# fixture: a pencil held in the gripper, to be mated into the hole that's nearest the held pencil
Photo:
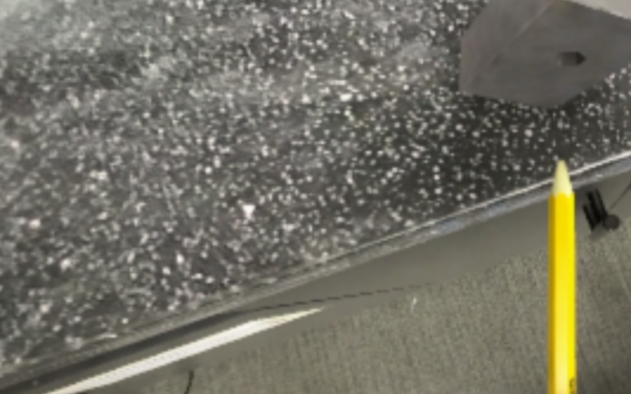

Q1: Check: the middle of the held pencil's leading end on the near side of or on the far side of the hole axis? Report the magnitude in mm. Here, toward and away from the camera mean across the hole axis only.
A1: 4.1 mm to the far side
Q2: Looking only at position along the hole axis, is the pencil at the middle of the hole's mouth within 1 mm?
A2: no
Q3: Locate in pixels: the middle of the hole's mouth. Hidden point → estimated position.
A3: (568, 59)
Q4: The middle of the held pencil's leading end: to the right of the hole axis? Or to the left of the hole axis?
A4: left
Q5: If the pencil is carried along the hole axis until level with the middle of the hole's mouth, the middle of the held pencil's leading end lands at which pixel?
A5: (561, 65)
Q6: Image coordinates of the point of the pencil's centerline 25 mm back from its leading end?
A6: (561, 244)
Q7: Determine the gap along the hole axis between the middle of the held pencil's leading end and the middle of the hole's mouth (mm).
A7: 30.5
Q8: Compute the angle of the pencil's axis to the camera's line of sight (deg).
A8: 79
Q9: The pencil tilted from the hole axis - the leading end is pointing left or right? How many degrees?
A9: 0°
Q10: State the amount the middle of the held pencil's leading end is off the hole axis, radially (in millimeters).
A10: 4.7
